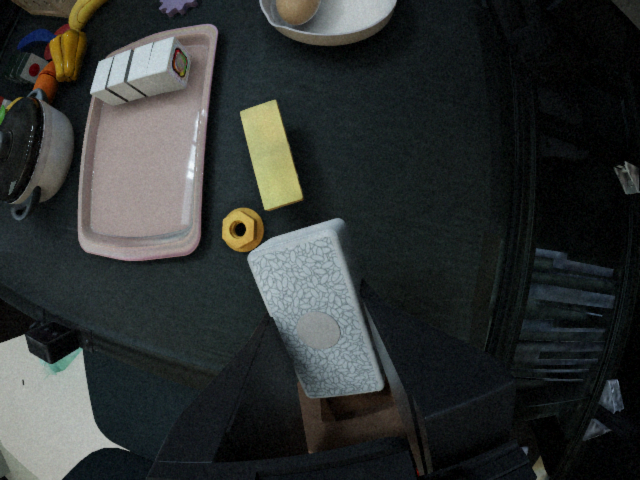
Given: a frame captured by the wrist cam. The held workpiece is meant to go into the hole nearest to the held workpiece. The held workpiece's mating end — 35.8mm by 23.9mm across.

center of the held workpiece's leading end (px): (348, 380)
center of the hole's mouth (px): (355, 396)
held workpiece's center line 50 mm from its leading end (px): (313, 285)
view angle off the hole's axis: 35 degrees
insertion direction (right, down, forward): [0.29, 0.86, 0.41]
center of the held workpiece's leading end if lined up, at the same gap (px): (347, 378)
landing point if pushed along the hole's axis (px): (356, 399)

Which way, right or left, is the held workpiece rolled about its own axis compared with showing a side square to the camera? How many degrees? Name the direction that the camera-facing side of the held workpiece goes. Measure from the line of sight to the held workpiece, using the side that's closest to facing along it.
left, 21 degrees

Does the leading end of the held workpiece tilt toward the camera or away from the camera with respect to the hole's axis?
toward

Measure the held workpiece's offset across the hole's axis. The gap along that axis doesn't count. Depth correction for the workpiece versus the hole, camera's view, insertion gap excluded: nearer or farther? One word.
farther

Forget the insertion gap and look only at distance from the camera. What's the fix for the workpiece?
Move it away from the camera.

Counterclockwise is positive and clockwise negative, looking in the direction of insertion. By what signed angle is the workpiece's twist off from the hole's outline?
-12°

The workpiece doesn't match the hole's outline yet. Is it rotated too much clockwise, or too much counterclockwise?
It's rotated too much clockwise.
